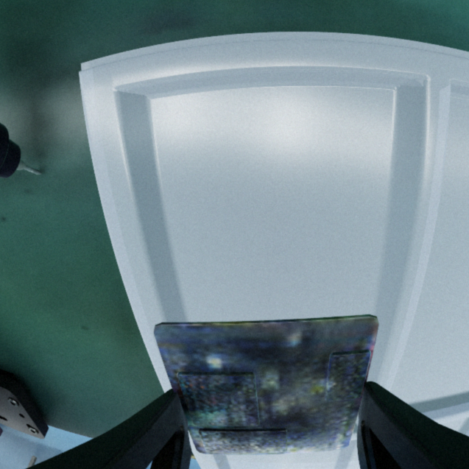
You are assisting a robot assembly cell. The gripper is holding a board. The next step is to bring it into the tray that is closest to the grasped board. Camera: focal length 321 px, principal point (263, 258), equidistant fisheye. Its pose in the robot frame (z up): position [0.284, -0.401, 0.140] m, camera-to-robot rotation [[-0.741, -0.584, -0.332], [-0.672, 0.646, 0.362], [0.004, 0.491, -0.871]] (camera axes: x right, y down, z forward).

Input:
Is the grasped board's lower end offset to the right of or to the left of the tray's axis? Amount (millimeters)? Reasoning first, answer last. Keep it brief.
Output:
Leading end at (269, 402), tray at (282, 329)
Gap along the axis ≈ 29.6 mm
Pushed straight in, it lands at (268, 337)
Its miss has a component of 14.7 px to the left
Scale that way ≈ 2.7 px/mm
Offset = 14.7 / 2.7 = 5.4 mm
Final answer: Left, 5.4 mm
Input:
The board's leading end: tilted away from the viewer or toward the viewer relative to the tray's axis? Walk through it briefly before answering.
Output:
If it were straight, the board would be seen about 55° from end-on
It's seen about 53° from end-on
Its tail end leans 55 - 53 = 2° toward the viewer, so its leading end points away from the viewer
Final answer: Away
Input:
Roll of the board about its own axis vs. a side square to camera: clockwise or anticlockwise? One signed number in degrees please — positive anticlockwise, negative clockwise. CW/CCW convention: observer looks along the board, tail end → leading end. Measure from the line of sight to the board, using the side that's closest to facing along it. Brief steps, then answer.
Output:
Across its leading end, its midline runs from (178, 402) to (362, 395)
Square to the camera, that would run from (177, 400) to (361, 397)
So it's rolled about 1° anticlockwise
Final answer: +1
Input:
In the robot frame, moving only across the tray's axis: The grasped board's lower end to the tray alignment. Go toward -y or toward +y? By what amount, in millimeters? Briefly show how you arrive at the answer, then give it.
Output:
Move to the right ≈ 5.4 mm, along [-0.70, -0.71, 0.00]
Move away from the viewer ≈ -4.0 mm, along [-0.71, 0.70, 0.00]
y: 5.4 × -0.71 + -4.0 × 0.7 = -6.6 mm
Final answer: -y, 6.6 mm
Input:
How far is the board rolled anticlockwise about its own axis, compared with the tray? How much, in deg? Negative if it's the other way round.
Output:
0
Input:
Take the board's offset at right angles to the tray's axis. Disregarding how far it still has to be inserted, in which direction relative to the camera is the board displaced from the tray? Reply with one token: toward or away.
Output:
away
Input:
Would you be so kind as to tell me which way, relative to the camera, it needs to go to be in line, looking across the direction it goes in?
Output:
Toward the camera
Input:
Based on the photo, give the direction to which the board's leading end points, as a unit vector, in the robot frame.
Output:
[-0.03, 0.03, -1.00]
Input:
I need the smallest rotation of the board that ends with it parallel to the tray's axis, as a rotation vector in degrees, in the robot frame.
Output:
[-2, -2, 0]
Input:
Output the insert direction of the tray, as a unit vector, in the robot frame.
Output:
[0.00, 0.00, -1.00]
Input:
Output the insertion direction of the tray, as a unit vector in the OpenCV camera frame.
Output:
[0.00, -0.49, 0.87]
